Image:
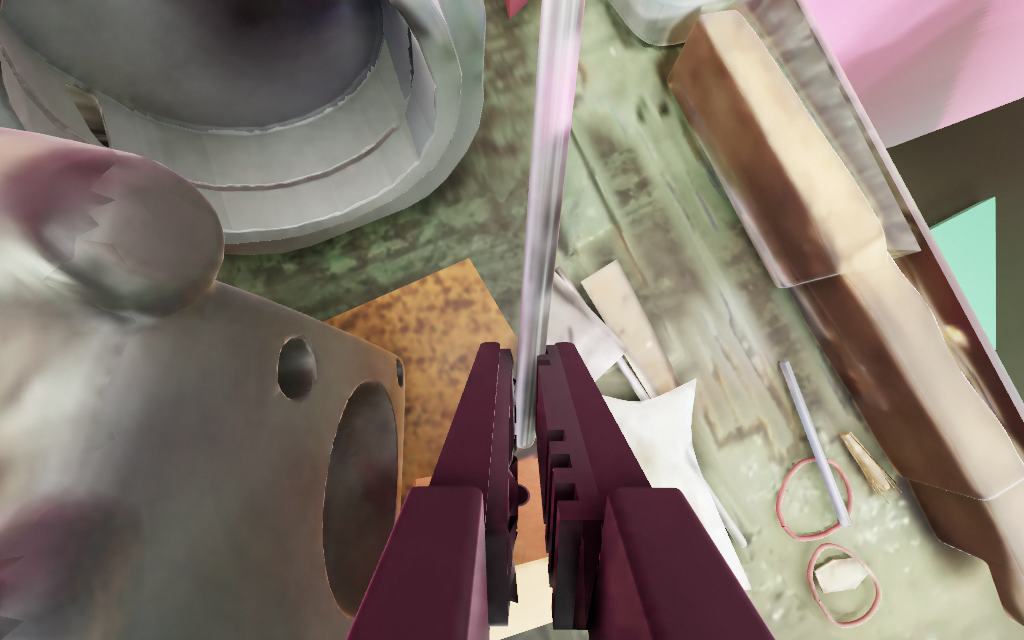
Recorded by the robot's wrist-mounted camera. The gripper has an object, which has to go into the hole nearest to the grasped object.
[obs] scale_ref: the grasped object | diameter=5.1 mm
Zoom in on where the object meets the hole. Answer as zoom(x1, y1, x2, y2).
zoom(370, 300, 650, 580)
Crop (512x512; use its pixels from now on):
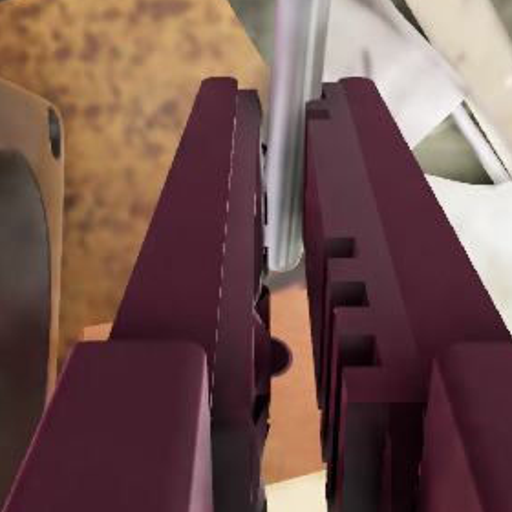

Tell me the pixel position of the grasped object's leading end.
(280, 256)

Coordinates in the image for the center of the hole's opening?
(266, 355)

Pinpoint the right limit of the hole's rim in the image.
(289, 358)

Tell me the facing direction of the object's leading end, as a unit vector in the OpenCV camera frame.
[-0.05, 0.89, 0.46]

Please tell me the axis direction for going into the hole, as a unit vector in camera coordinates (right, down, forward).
[-0.07, 0.95, 0.32]

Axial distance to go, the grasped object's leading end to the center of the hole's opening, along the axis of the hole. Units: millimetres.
18.1 mm

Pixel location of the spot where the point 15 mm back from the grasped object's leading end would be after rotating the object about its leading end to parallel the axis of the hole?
(291, 141)

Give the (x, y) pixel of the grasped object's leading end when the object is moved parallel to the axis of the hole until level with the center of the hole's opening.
(267, 377)

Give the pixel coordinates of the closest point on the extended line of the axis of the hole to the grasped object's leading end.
(277, 238)

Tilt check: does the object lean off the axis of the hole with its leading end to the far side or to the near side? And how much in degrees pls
8.9° to the far side

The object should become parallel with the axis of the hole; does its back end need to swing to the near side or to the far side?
far side

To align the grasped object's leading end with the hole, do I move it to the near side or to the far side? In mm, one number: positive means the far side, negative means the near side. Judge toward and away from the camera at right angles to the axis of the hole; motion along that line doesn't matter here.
3.3

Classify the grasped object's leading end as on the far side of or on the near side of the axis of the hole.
near side
